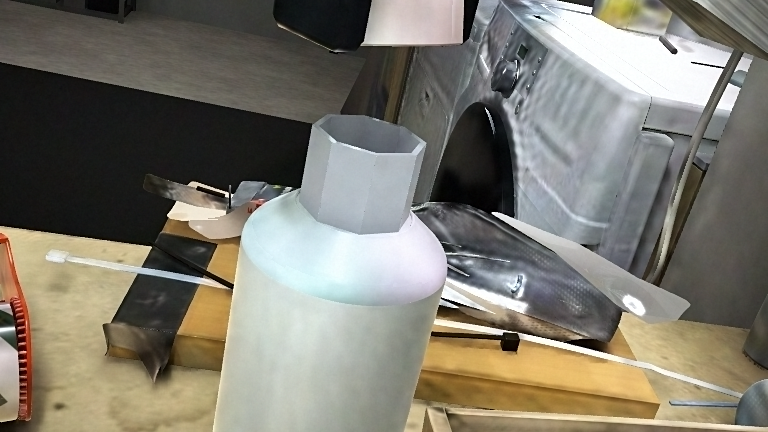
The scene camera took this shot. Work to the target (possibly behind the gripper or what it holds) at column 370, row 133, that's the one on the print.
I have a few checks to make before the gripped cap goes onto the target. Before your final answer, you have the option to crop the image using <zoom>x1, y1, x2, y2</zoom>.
<zoom>240, 0, 470, 230</zoom>
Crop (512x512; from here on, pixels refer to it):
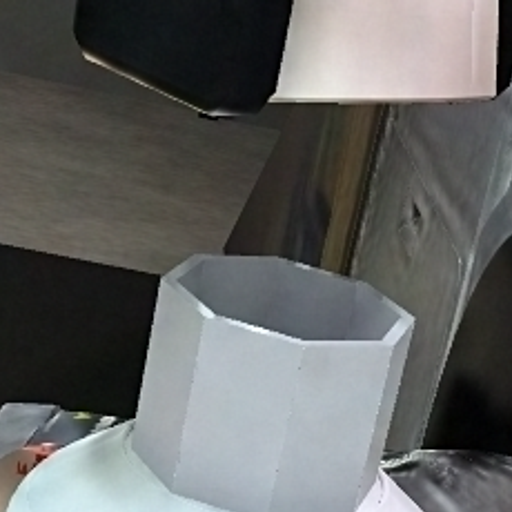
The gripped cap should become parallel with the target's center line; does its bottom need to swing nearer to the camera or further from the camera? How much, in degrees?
10° further
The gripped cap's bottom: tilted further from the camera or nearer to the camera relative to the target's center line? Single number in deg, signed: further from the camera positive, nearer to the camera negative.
-10
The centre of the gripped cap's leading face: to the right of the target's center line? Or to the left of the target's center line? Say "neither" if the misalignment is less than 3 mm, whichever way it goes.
neither
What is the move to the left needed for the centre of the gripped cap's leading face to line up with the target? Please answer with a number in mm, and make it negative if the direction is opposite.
0
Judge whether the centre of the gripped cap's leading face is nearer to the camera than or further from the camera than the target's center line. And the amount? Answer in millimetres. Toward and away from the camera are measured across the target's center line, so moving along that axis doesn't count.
1 mm nearer
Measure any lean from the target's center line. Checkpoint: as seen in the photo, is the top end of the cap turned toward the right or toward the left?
left
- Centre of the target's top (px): (289, 298)
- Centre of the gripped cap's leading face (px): (330, 96)
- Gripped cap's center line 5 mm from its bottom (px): (331, 44)
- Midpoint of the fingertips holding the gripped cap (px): (295, 85)
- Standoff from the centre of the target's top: 21 mm
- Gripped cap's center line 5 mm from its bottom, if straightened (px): (341, 46)
